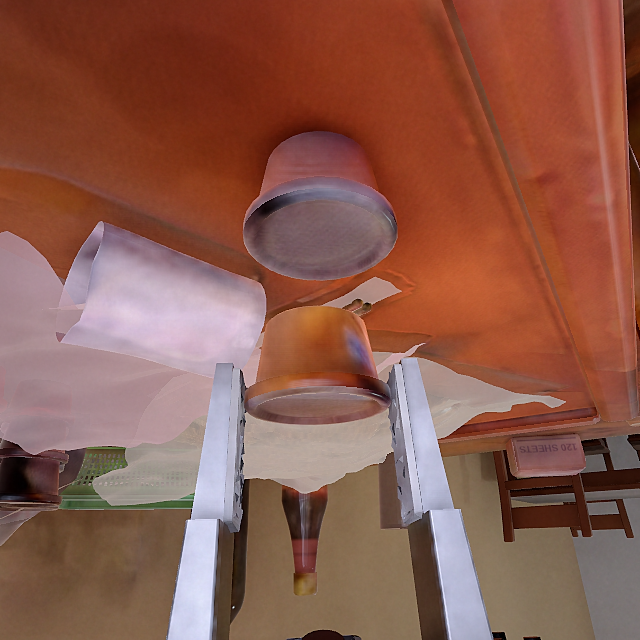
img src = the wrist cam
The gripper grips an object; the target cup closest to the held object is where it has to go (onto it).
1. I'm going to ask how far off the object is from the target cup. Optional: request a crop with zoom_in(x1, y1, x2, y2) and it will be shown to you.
zoom_in(130, 120, 460, 450)
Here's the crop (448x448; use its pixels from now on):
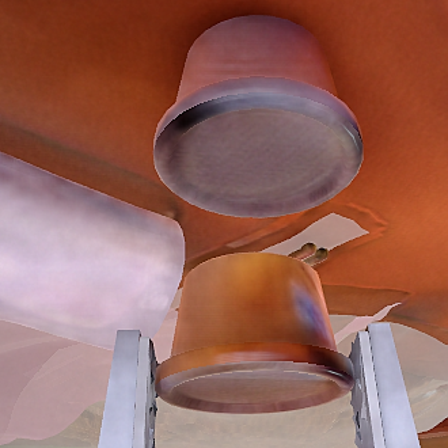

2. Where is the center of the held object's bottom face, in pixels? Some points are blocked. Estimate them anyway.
x=251, y=279

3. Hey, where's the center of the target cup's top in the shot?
x=258, y=167

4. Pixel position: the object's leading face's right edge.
x=319, y=277

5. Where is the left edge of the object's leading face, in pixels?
x=183, y=282

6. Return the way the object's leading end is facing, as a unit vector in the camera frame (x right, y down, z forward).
[-0.03, -0.91, 0.42]

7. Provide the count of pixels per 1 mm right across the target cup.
5.1

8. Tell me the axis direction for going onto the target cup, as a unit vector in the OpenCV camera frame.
[-0.02, -0.90, 0.43]

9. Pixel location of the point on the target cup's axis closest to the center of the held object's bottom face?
x=260, y=224

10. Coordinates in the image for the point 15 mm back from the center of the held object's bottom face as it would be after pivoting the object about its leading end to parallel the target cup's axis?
x=252, y=343

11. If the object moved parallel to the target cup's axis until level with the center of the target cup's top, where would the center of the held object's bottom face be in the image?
x=250, y=229

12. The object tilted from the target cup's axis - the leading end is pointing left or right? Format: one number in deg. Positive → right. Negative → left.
-1

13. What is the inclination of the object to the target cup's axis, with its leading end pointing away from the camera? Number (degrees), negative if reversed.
-1

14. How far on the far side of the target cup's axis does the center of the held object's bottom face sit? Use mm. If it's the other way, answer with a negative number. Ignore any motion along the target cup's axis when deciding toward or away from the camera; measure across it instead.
24.8

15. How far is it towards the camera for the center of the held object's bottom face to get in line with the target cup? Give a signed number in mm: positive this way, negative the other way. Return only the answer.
24.8
